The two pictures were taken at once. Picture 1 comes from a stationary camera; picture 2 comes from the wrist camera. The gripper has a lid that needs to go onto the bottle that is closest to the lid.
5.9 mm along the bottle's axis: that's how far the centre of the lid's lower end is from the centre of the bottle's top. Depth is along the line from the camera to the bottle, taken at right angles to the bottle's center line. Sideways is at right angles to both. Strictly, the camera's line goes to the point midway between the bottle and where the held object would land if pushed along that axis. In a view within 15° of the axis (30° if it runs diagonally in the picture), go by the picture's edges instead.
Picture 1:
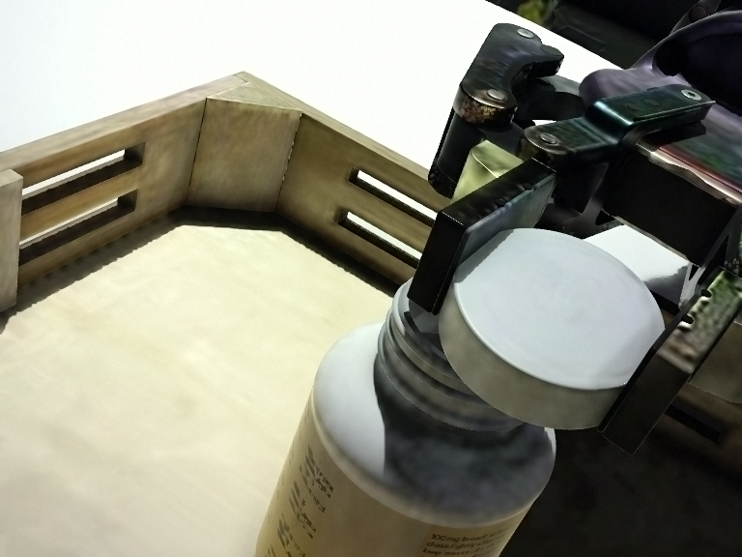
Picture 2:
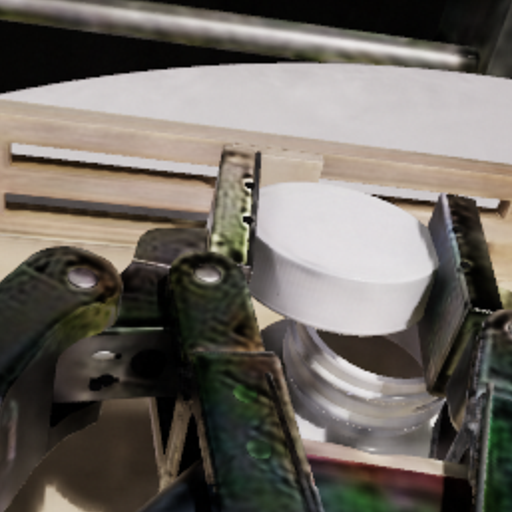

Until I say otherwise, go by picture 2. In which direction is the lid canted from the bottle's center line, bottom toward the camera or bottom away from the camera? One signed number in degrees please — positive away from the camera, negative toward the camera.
-11
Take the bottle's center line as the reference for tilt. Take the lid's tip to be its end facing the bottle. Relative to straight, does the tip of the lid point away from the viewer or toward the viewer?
toward
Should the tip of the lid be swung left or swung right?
It should be swung left.
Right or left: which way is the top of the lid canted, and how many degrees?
Left, 3 degrees
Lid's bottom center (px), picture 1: (539, 342)
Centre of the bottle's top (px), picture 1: (480, 322)
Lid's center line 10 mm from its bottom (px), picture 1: (557, 307)
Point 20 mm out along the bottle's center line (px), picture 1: (519, 243)
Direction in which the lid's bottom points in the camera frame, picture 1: [-0.17, 0.69, 0.70]
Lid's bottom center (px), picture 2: (329, 279)
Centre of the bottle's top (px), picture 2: (384, 319)
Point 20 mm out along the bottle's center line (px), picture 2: (414, 244)
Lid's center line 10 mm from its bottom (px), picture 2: (341, 234)
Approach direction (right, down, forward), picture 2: [-0.24, 0.72, 0.66]
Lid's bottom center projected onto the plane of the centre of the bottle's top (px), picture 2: (322, 300)
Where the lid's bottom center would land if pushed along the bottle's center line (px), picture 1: (527, 364)
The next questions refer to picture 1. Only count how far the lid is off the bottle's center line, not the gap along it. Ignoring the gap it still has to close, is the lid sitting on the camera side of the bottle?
Yes
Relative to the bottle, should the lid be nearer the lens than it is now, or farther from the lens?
Farther
